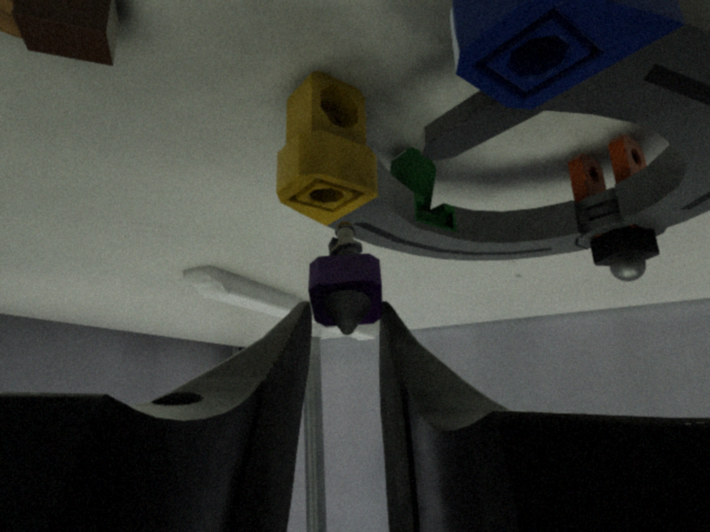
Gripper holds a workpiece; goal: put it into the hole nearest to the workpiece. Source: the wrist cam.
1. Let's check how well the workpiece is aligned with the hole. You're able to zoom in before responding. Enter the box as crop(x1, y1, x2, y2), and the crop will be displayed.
crop(260, 160, 420, 320)
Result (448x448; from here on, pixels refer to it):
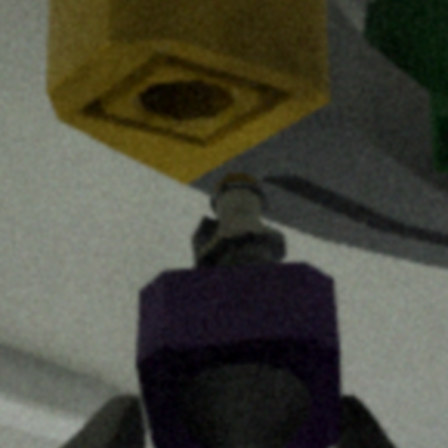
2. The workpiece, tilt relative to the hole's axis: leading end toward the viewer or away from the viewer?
away
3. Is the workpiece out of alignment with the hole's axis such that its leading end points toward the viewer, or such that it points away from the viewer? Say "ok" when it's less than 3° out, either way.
away
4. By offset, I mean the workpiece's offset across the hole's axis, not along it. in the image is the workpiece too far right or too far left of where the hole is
too far right
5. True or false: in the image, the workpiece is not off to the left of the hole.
True
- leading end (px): [238, 187]
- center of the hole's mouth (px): [186, 104]
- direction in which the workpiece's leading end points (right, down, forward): [-0.03, -0.74, 0.67]
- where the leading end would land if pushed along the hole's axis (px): [236, 102]
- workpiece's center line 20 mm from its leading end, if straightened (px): [240, 342]
